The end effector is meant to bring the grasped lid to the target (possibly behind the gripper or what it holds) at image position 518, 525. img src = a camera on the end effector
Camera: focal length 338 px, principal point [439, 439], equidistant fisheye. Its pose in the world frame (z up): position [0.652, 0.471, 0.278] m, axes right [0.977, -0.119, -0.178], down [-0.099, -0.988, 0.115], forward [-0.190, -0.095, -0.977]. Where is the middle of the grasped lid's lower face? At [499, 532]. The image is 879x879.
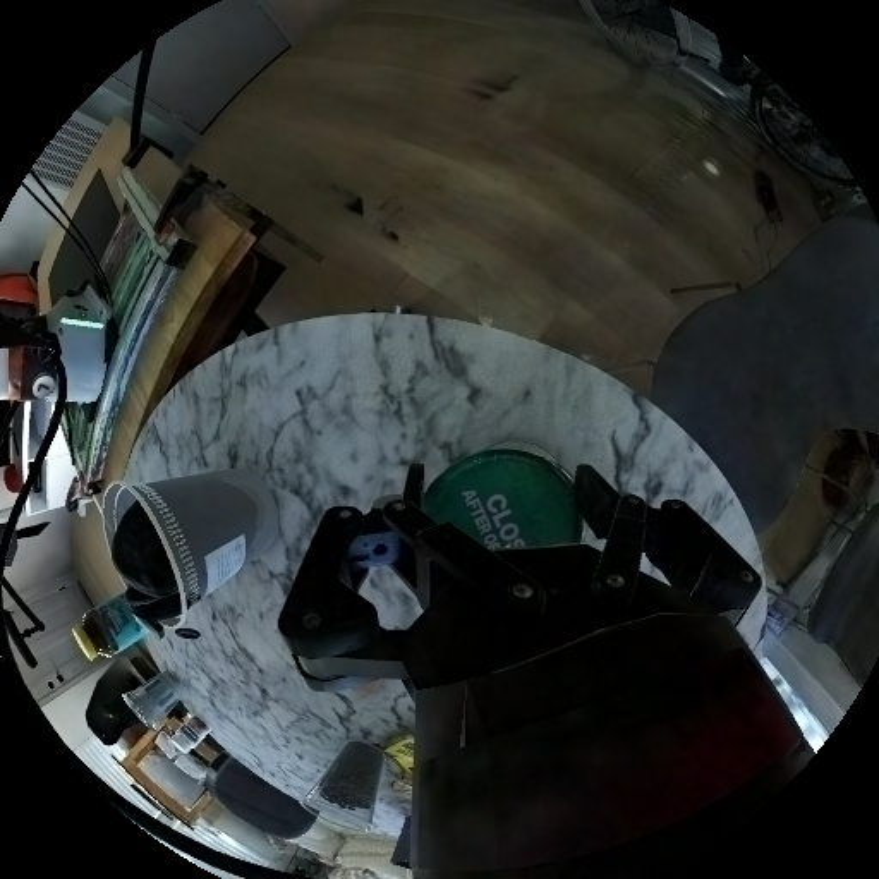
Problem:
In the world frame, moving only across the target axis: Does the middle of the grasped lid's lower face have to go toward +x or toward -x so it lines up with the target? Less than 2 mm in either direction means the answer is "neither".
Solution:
+x
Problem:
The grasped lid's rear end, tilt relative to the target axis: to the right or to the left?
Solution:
Right
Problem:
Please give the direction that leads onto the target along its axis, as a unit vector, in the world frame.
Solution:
[0.00, 0.00, -1.00]
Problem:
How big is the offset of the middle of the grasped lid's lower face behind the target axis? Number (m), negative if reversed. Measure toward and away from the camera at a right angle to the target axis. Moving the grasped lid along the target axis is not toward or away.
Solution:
-0.0057
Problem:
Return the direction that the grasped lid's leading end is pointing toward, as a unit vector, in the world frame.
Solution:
[-0.19, -0.03, -0.98]
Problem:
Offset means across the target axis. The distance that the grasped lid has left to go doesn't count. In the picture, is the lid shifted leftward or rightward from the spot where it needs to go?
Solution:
It's shifted leftward.
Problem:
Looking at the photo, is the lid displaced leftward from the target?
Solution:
Yes
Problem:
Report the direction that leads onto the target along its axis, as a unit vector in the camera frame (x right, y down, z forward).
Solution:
[0.18, -0.12, 0.98]
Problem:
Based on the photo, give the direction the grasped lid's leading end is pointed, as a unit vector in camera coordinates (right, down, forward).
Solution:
[-0.01, -0.06, 1.00]
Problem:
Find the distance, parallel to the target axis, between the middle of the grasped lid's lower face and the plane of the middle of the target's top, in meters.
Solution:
Unclear at this size: probably 0.0130 to 0.0340 m. A closer look would help.
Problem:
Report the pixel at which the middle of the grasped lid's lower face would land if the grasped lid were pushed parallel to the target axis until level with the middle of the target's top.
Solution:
[499, 517]
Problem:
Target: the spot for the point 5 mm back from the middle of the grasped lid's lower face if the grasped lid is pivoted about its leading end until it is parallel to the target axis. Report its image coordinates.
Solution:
[499, 536]
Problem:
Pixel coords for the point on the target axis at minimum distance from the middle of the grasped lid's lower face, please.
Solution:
[519, 541]
